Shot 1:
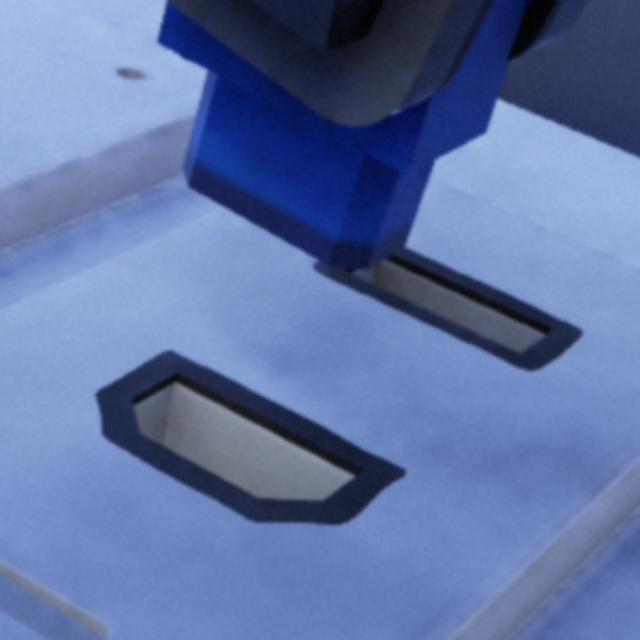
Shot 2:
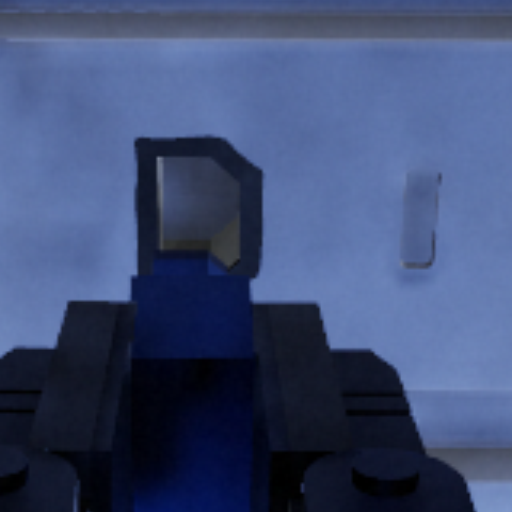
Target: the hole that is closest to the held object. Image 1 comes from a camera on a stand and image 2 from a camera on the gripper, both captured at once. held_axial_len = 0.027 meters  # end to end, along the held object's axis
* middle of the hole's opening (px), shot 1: (234, 440)
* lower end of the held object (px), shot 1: (286, 211)
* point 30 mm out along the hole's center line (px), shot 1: (312, 91)
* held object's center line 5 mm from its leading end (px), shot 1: (303, 153)
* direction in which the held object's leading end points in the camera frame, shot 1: [-0.26, 0.82, 0.51]
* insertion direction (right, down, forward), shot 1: [-0.20, 0.86, 0.46]
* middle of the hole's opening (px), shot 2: (197, 224)
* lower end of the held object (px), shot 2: (191, 316)
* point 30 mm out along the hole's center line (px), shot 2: (192, 367)
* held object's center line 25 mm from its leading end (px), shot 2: (191, 442)
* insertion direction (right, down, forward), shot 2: [0.00, -0.47, 0.88]
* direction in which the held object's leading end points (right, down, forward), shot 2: [-0.02, -0.40, 0.92]
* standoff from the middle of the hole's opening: 20.2 mm
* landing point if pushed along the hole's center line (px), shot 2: (194, 224)
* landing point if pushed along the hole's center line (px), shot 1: (235, 438)
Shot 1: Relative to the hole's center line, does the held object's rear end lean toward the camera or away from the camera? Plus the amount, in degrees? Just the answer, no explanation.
toward, 3°
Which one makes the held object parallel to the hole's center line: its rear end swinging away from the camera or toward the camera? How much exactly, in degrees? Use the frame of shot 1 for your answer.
away, 3°
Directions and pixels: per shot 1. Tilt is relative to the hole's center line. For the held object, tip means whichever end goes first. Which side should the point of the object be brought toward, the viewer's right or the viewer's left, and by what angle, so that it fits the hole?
The viewer's right, 4°
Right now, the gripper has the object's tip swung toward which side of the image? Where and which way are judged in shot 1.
Left
